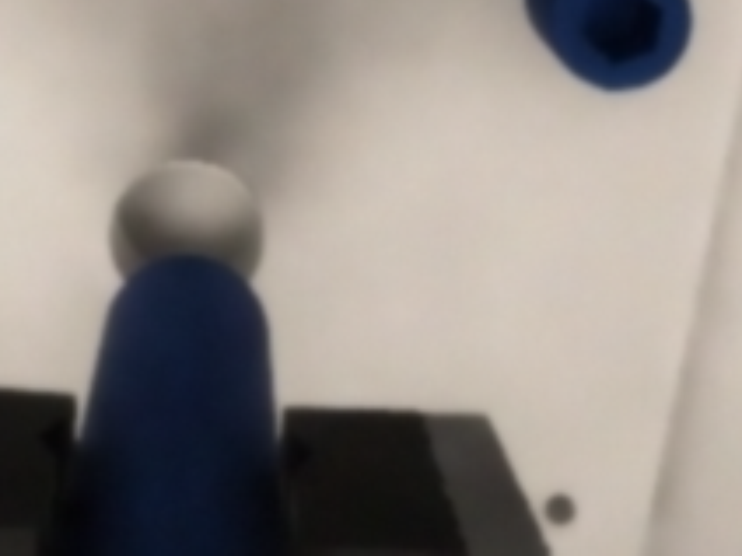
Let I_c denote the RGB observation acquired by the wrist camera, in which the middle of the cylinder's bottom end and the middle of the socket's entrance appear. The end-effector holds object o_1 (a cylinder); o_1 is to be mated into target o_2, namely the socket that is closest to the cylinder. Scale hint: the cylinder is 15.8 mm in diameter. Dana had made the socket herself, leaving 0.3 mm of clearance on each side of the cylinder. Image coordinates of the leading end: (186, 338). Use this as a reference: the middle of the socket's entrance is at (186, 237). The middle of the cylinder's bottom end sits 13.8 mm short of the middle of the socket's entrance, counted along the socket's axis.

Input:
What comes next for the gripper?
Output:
Swing the cylinder's rear end 7° away from the camera, pivoting on its leading end. Move the cylinder 2.1 mm toward the camera. Then push it straight in.
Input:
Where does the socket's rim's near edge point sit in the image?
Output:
(190, 161)
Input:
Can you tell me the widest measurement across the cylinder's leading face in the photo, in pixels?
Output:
174
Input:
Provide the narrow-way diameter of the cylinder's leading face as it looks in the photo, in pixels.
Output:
165
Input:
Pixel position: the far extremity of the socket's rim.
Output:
(183, 312)
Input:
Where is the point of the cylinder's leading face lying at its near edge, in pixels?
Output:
(190, 252)
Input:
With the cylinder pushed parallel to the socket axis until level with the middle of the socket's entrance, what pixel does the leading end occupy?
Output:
(190, 256)
